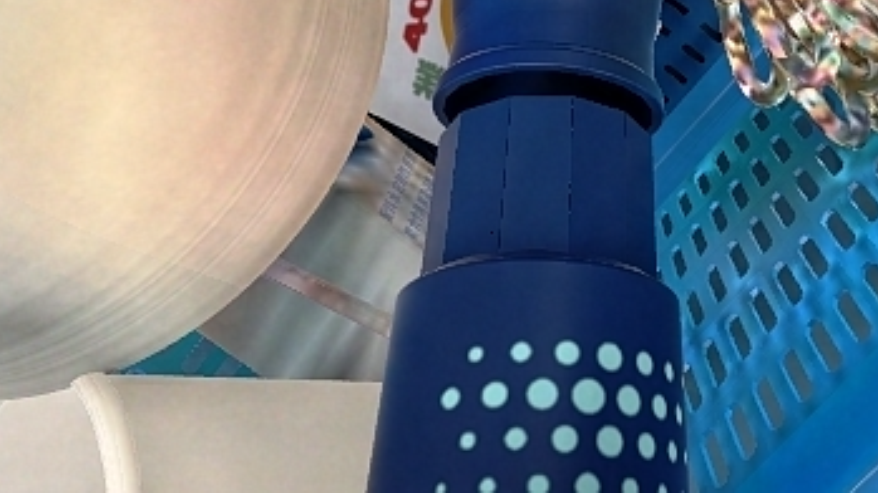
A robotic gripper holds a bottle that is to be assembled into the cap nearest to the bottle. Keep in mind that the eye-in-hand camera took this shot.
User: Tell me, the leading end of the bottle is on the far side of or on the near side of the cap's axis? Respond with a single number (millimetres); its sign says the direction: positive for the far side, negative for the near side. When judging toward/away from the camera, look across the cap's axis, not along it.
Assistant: -5.2
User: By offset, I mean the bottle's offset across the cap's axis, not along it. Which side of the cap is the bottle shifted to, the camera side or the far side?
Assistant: The camera side, 5.2 mm.
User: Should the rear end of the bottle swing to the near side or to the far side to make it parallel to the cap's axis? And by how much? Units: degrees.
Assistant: 7 degrees to the far side
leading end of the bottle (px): [547, 149]
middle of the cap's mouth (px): [549, 117]
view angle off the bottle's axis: 62 degrees
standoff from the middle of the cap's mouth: 9.1 mm
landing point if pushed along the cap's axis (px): [550, 106]
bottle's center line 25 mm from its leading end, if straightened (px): [539, 279]
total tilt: 7 degrees
